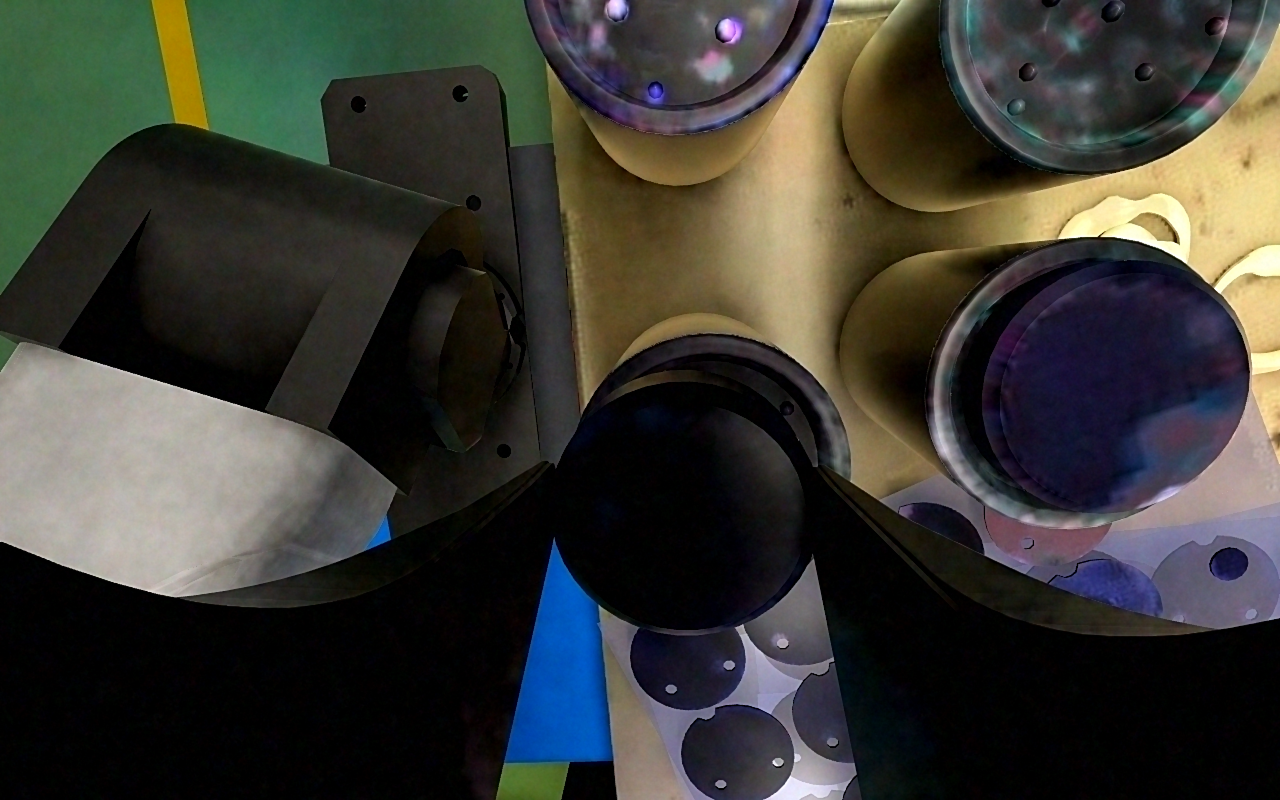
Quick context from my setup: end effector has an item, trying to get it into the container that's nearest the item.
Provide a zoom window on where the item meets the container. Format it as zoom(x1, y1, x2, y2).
zoom(440, 230, 900, 690)
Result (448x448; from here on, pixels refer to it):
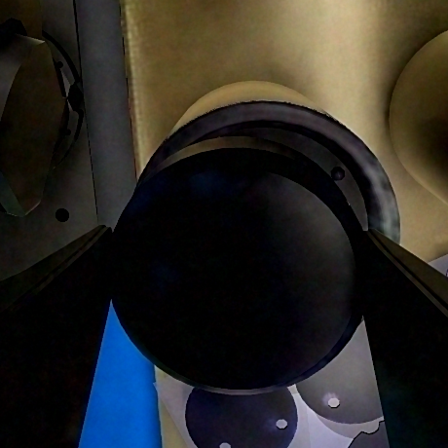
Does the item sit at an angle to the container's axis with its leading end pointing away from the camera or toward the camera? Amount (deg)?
toward, 2°
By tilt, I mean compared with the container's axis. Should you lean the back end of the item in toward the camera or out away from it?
toward
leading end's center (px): (237, 254)
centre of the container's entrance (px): (262, 238)
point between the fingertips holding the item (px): (230, 240)
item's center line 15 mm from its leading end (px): (237, 278)
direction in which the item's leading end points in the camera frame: [0.07, -0.22, 0.97]
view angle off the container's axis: 17°
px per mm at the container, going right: 3.8
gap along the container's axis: 13 mm
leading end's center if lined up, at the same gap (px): (264, 254)
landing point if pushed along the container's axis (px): (237, 238)
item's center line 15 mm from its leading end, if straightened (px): (237, 276)
